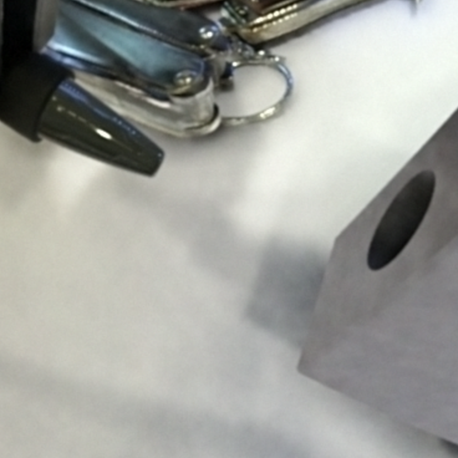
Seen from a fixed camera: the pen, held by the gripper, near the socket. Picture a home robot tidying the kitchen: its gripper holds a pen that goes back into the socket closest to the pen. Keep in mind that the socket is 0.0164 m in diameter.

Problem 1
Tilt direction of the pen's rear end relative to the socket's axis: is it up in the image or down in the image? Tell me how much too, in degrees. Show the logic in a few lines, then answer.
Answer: Leading end at (160, 166)
20 mm back along its center line: (38, 97)
If it were straight, that would be at (43, 87)
The difference has a component of 11.0 px down in the image
At about 7.1 px/mm, that's 11.0 / 7.1 = 1.5 mm
Its rear end leans asin(1.5 / 20) = 4° that way, so its leading end points up in the image
Final answer: 4 degrees down
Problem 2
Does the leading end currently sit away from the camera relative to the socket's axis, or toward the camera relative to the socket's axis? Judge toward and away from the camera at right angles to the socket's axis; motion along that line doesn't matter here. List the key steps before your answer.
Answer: Leading end at (160, 166), socket at (400, 219)
Gap along the axis ≈ 32.1 mm
Pushed straight in, it lands at (355, 283)
Its miss has a component of 5.8 px away from the camera
Scale that way ≈ 2.2 px/mm
Offset = 5.8 / 2.2 = 2.6 mm
Final answer: Away
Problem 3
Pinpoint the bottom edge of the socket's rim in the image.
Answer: (370, 269)
